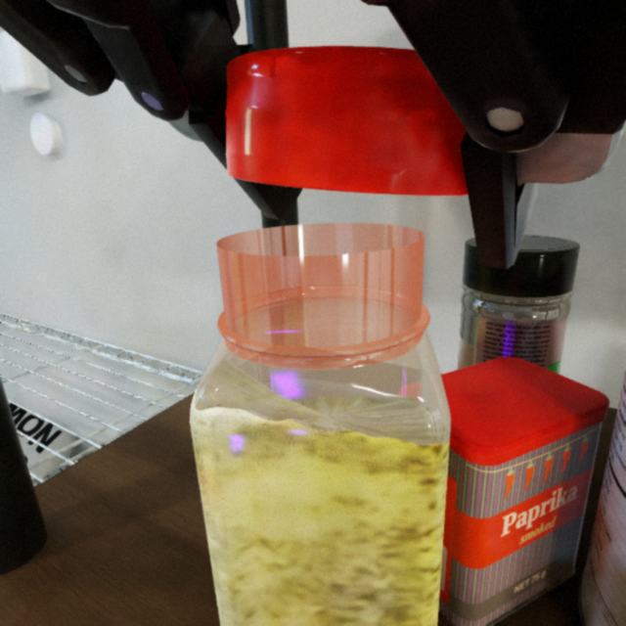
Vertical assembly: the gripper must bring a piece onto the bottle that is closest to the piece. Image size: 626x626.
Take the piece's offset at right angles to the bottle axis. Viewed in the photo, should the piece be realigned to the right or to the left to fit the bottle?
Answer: Left
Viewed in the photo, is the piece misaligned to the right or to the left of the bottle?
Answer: Right
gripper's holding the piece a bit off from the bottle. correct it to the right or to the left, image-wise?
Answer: to the left
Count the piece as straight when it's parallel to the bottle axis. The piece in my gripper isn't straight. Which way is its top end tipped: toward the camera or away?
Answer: Toward the camera.
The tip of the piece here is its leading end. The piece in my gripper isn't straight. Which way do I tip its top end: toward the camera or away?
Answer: Away from the camera.
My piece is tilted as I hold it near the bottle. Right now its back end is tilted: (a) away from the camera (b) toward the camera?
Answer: b
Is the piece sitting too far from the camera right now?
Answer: No
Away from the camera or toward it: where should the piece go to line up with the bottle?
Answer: Away from it
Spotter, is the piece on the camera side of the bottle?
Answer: Yes
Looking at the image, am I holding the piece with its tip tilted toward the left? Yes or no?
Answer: Yes
